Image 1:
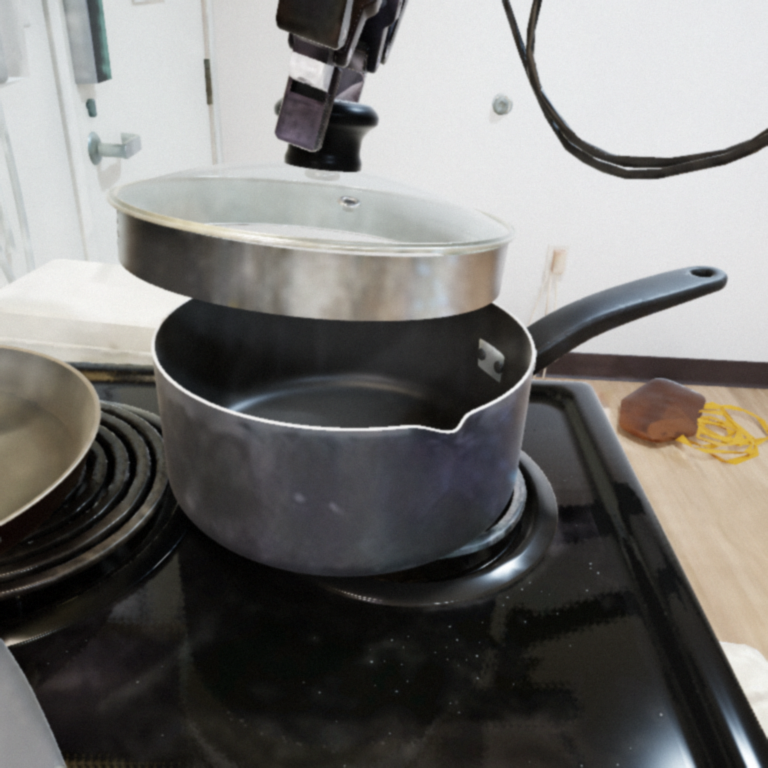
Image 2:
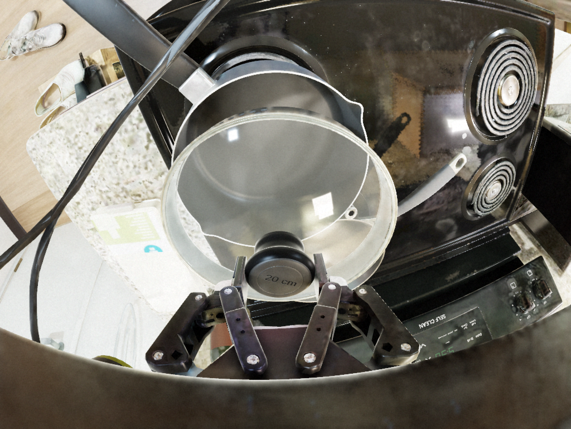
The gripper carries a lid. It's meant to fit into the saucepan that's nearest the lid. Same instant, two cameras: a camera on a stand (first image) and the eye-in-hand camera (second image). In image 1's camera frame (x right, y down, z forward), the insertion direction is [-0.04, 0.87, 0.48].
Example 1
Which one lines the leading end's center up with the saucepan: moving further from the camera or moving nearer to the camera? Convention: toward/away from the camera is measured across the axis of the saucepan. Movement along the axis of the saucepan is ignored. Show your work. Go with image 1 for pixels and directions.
Image 1: leading end at [315, 264], saucepan at [345, 332]
Image 2: leading end at [278, 211], saucepan at [273, 175]
Let g be the gap along the axis, d the offset away from image 1's camera, and s the offset to the right in image 1
s ≈ -16.4 mm
In image 1 it looks 35.9 mm out along the axis: 0.91 g + 0.42 d + 0.01 s = 35.9
In image 2 it looks -3.9 mm across the axis (right is positive): -1.0 d - 0.09 s = -3.9
Solving: g = 37.1 mm, d = 5.4 mm
So: Nearer
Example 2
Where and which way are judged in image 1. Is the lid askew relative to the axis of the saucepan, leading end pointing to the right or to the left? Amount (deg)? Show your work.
Leading end at [315, 264]
50 mm back along its center line: [323, 167]
If it were straight, that would be at [315, 168]
The difference has a component of 7.7 px to the right
At about 2.0 px/mm, that's 7.7 / 2.0 = 3.8 mm
Its tail end leans asin(3.8 / 50) = 4° that way, so its leading end points to the left
So: 4° left
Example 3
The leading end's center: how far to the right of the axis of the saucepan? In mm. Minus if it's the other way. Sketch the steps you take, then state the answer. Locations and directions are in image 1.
Leading end at [315, 264], saucepan at [345, 332]
Gap along the axis ≈ 37.2 mm
Pushed straight in, it lands at [315, 328]
Its miss has a component of 29.7 px to the left
Scale that way ≈ 1.81 px/mm
Offset = 29.7 / 1.81 = 16.4 mm
So: -16.4
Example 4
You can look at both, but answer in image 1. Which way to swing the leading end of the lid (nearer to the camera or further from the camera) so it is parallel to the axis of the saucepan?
Further
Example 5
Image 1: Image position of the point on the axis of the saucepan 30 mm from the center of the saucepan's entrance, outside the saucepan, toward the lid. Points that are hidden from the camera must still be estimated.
[346, 281]
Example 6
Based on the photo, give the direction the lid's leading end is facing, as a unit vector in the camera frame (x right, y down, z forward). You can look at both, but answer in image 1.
[-0.11, 0.92, 0.38]
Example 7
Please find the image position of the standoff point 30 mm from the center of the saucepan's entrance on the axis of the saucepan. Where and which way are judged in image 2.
[277, 191]
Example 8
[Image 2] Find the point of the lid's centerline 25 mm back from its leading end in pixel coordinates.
[278, 228]
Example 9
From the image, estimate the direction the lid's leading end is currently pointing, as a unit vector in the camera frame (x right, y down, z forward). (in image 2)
[-0.03, -0.60, 0.80]
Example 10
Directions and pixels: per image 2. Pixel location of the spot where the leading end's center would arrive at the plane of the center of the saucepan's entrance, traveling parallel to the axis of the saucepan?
[273, 189]
